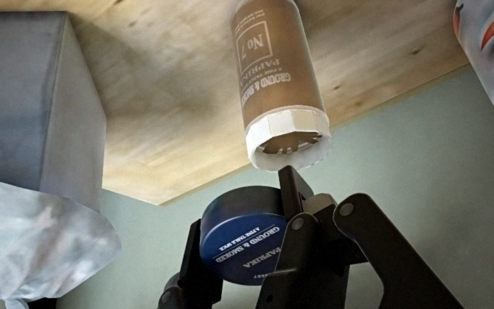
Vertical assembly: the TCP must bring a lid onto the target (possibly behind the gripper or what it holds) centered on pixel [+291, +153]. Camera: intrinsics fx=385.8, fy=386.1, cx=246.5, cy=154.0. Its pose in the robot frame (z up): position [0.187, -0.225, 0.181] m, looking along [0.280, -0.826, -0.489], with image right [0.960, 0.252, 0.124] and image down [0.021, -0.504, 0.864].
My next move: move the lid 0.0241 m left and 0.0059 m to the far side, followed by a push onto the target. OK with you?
No. That move goes the wrong way. Tilt the lid's rear end 24° to the far side, pivoting on its leading end. Shift the lid 0.0241 m right and 0.0059 m to the far side. Then push it straight on.
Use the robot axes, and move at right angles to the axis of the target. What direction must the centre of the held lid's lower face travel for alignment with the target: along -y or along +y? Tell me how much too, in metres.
+y, 0.0037 m
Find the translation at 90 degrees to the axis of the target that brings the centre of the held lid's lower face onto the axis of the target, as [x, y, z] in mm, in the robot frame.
[24.6, 3.7, 0.0]
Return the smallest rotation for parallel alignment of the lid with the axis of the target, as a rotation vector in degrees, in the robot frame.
[21, 11, 0]
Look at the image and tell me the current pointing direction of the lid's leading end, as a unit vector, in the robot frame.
[0.19, -0.36, -0.91]
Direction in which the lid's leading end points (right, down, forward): [-0.03, -0.60, 0.80]
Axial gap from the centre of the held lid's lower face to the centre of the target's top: 0.0387 m
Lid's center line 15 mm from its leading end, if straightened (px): x=259, y=257
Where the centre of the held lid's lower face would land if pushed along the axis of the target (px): x=245, y=155
